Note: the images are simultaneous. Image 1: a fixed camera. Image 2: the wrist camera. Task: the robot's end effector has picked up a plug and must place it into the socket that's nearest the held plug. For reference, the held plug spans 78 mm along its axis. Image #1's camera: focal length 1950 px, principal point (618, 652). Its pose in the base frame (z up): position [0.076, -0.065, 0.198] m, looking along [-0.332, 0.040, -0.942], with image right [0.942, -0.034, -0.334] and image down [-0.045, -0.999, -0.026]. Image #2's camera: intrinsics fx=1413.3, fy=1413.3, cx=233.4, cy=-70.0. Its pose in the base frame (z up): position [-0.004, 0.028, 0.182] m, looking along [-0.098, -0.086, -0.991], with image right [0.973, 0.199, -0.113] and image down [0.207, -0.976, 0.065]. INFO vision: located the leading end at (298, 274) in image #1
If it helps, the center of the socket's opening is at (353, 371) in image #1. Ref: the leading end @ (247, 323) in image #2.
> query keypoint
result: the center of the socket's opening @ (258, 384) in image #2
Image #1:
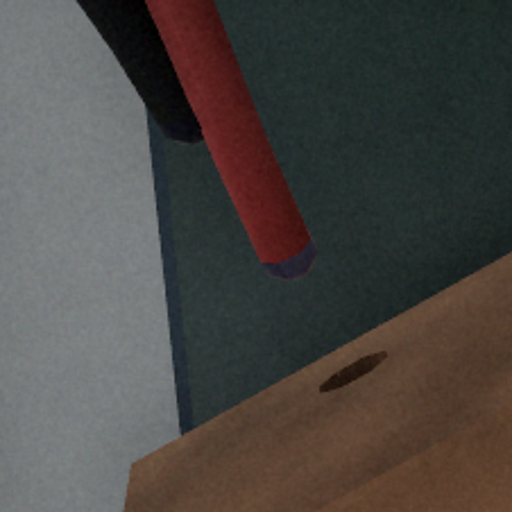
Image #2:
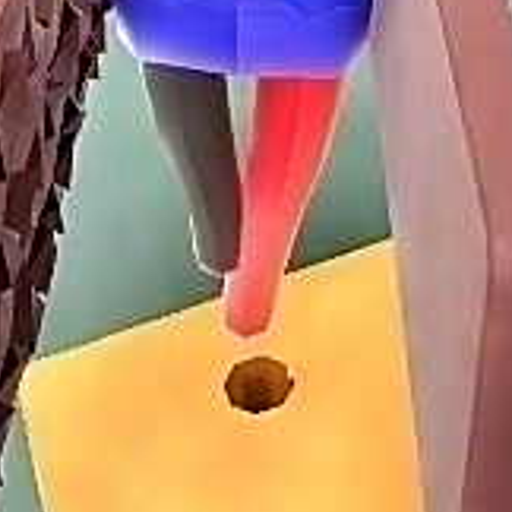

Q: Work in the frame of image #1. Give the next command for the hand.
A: Swing the plug's tail end 2.8 degrees left and 18.7 degrees to the far side, pivoting on its leading end. Then guide it straight in.
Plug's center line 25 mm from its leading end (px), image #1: (171, 26)
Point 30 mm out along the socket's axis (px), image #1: (179, 73)
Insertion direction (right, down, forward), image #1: [0.45, 0.80, 0.39]
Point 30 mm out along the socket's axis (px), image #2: (213, 186)
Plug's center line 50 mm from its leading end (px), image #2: (259, 57)
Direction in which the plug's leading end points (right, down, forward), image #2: [-0.01, 0.61, 0.79]
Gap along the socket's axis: 10.2 mm
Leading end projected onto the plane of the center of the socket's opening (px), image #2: (261, 385)
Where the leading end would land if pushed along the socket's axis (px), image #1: (355, 371)

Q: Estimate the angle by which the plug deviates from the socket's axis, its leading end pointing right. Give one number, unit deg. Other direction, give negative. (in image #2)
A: -5.9

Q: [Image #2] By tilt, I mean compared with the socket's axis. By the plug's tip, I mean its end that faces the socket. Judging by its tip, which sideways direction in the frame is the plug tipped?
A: Left
